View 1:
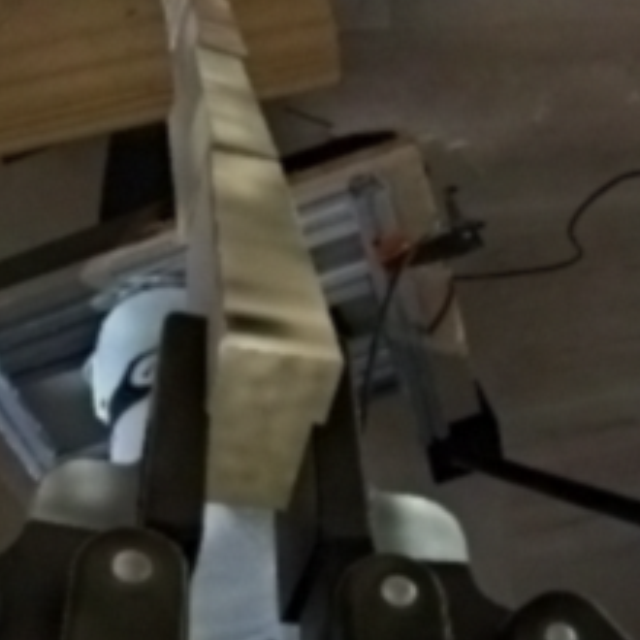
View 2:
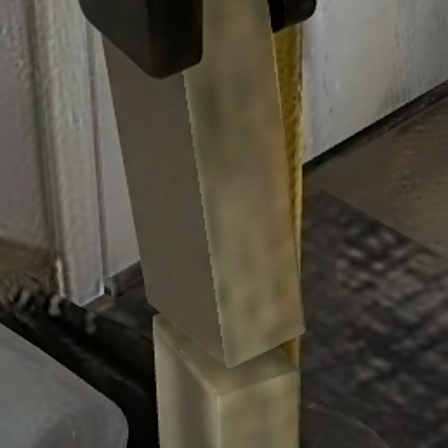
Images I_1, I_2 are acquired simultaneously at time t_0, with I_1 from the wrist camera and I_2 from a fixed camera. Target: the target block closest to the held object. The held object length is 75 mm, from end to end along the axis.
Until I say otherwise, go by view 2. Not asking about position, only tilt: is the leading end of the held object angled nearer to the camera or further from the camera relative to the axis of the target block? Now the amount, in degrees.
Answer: 2° nearer
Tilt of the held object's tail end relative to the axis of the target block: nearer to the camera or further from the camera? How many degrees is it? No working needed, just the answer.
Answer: 2° further
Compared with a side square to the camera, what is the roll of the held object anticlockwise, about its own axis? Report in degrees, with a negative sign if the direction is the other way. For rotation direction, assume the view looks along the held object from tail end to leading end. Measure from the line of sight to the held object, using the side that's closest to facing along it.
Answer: +29
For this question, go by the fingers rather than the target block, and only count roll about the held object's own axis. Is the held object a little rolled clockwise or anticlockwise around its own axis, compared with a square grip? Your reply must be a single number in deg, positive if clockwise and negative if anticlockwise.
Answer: +1
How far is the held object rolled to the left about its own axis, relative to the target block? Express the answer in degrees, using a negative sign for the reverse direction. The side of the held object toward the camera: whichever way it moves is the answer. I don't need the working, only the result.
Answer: -6
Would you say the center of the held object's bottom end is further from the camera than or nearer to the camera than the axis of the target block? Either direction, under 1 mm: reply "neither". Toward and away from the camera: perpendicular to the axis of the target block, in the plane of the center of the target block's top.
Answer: neither
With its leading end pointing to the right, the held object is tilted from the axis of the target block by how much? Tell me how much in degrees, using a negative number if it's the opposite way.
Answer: +5
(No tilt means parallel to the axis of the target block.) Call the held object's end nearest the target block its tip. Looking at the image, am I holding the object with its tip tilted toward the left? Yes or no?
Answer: No
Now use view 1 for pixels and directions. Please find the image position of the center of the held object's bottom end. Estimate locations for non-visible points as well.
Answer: (231, 211)
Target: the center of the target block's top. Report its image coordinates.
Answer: (228, 201)
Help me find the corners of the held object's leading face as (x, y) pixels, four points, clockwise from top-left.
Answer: (207, 148), (280, 161), (254, 270), (185, 260)
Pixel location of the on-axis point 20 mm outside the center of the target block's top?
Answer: (238, 248)
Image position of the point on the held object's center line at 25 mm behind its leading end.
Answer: (239, 265)
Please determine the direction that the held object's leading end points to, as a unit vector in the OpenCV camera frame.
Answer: [-0.05, -0.40, 0.91]
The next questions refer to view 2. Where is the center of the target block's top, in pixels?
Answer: (224, 341)
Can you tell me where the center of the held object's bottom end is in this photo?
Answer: (225, 318)
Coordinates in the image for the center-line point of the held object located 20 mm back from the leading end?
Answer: (211, 211)
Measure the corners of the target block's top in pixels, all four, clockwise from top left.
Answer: (150, 314), (230, 289), (302, 369), (217, 397)
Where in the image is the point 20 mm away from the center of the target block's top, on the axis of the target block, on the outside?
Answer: (222, 238)
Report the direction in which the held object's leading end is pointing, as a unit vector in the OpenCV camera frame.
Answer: [0.10, 0.82, 0.56]
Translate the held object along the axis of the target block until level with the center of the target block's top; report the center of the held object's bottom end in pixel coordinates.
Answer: (225, 340)
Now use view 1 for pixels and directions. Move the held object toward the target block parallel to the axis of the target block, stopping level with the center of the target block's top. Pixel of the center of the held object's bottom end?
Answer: (229, 201)
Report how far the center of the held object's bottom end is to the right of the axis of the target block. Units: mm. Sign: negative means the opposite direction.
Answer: +0.2
